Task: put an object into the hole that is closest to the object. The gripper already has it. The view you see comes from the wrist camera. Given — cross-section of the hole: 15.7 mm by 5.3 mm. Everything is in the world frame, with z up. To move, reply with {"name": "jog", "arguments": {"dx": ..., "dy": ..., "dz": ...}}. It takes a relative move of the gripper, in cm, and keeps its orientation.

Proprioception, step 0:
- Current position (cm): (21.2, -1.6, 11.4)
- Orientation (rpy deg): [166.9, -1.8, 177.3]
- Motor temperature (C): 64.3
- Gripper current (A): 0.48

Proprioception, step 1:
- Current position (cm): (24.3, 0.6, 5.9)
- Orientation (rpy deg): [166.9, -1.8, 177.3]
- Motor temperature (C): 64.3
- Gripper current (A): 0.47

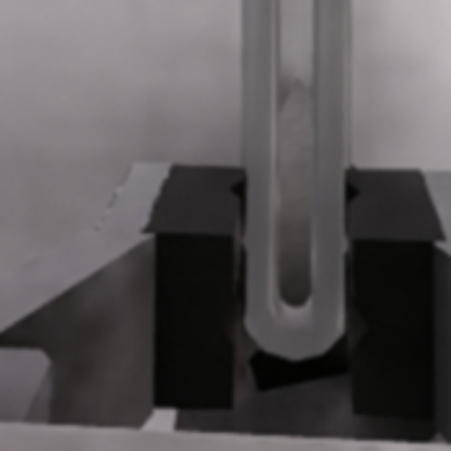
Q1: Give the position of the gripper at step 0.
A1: (21.2, -1.6, 11.4)
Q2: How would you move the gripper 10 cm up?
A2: {"name": "jog", "arguments": {"dx": 0.0, "dy": 0.0, "dz": 10.0}}
